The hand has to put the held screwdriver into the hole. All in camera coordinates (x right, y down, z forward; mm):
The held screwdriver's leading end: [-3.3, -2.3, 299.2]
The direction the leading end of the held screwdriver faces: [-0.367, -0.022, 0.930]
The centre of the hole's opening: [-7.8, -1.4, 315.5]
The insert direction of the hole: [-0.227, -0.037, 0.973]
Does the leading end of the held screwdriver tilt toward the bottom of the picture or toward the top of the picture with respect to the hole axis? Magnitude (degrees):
down, 1 degree

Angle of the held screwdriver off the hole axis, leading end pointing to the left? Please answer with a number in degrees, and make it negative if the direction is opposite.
8

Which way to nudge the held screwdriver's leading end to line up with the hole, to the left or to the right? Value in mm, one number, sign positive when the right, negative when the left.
-0.7

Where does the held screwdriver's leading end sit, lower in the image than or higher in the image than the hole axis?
higher
